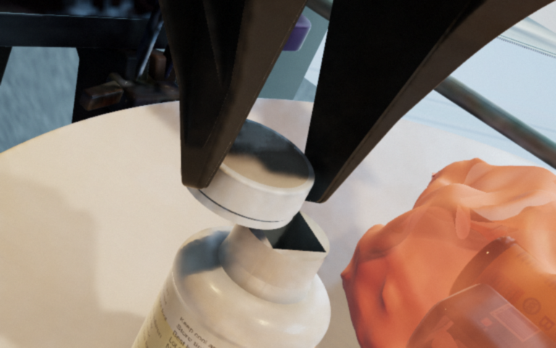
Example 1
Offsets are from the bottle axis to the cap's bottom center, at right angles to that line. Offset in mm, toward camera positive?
7.3 mm
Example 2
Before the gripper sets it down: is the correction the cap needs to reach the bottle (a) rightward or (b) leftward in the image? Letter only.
a
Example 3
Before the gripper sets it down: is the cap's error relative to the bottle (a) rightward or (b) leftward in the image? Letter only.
b
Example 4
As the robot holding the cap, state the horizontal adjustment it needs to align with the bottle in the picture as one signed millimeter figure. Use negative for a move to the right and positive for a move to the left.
-19.4 mm
